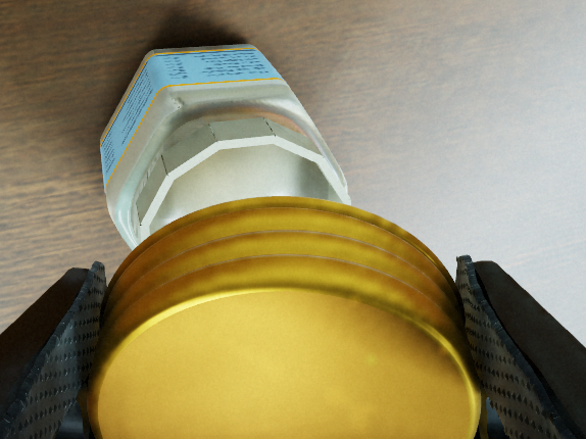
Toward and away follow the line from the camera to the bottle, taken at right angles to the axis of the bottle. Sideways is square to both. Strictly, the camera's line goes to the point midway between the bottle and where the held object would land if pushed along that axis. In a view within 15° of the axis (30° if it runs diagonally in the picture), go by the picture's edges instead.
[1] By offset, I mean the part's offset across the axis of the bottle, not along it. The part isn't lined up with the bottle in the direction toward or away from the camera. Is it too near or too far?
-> Too near
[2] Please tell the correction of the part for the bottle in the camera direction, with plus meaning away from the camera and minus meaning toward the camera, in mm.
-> +9.4 mm
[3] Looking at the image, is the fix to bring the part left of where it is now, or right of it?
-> The fix is to bring it right.
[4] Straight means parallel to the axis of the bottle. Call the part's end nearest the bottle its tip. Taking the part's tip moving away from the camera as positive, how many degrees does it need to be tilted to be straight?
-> 8°
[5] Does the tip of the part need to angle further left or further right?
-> Further left
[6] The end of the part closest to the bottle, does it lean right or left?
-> It leans right.
